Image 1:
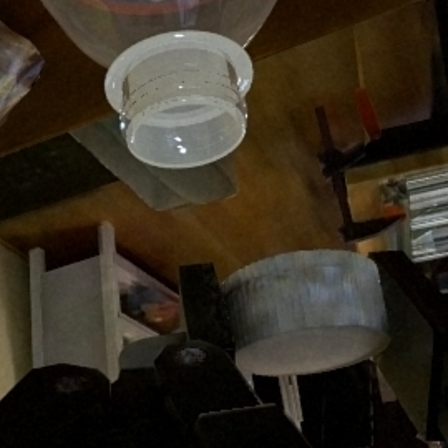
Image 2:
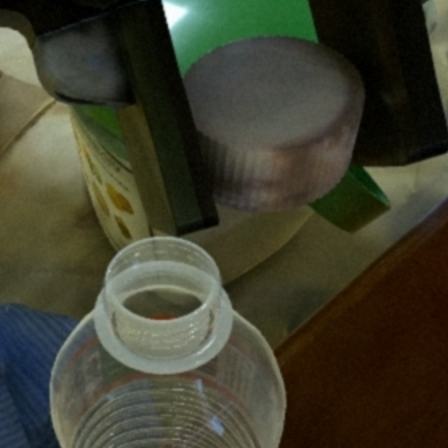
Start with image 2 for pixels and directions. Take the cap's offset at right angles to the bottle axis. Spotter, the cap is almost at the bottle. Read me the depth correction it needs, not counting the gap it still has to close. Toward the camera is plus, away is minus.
+5.7 mm
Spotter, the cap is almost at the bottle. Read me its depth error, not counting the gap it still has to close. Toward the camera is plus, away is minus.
-5.7 mm
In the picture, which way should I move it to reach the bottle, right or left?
left
